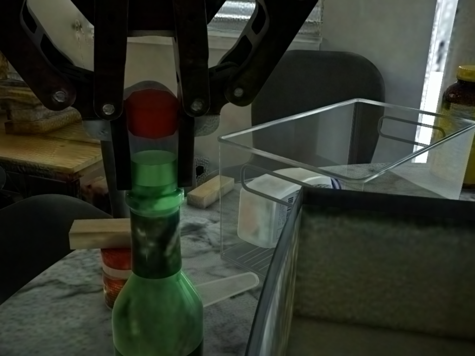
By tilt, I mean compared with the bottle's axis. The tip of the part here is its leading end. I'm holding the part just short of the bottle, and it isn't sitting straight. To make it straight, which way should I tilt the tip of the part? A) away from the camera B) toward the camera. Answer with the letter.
B
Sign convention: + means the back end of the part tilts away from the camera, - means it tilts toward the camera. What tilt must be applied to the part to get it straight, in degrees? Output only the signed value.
+13.5
